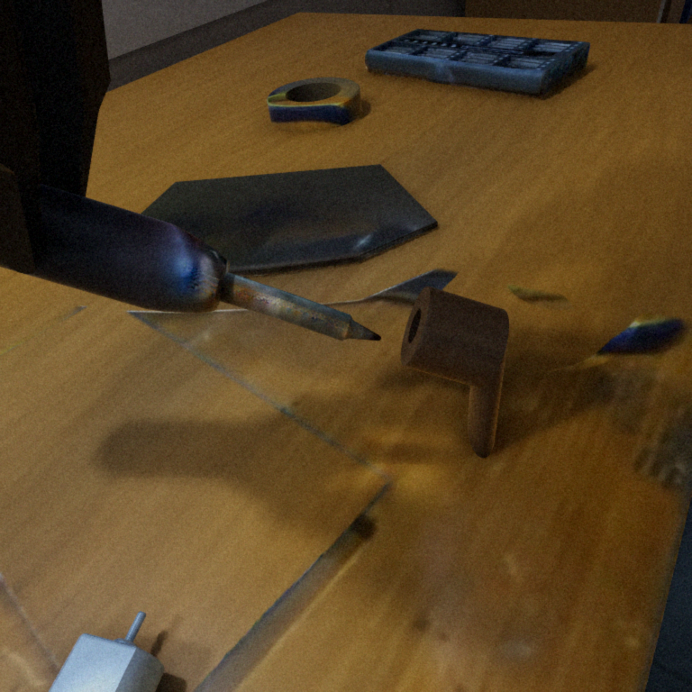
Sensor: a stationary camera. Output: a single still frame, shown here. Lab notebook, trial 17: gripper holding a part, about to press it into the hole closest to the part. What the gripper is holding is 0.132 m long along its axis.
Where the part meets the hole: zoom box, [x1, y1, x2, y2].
[260, 230, 450, 420]
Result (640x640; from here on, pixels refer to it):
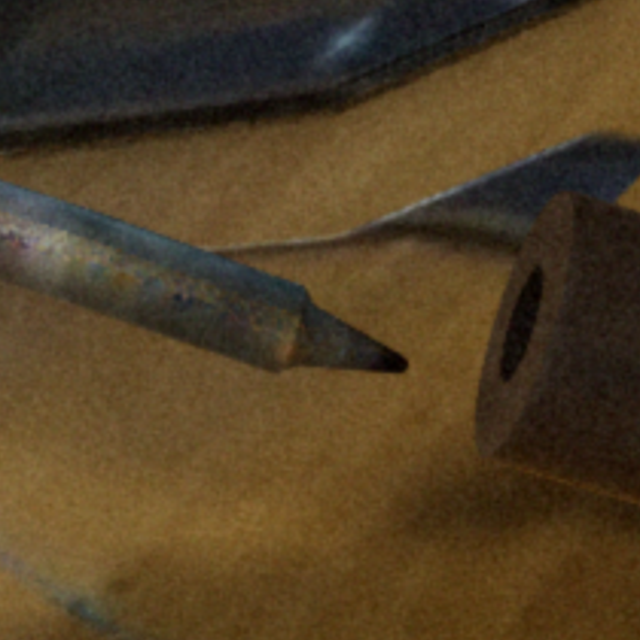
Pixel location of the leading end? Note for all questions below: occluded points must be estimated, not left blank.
(408, 367)
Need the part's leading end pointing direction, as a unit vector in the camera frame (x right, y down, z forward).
[0.95, 0.28, 0.11]
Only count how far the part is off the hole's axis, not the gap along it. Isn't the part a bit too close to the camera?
Yes
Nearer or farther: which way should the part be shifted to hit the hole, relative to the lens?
Farther
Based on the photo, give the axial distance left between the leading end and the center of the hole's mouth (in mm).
8.6 mm
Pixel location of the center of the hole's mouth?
(521, 324)
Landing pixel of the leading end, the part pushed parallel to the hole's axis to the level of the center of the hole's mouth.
(519, 399)
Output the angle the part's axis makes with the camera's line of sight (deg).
81 deg
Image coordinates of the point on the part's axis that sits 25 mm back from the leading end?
(76, 269)
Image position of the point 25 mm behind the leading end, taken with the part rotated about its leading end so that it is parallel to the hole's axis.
(76, 270)
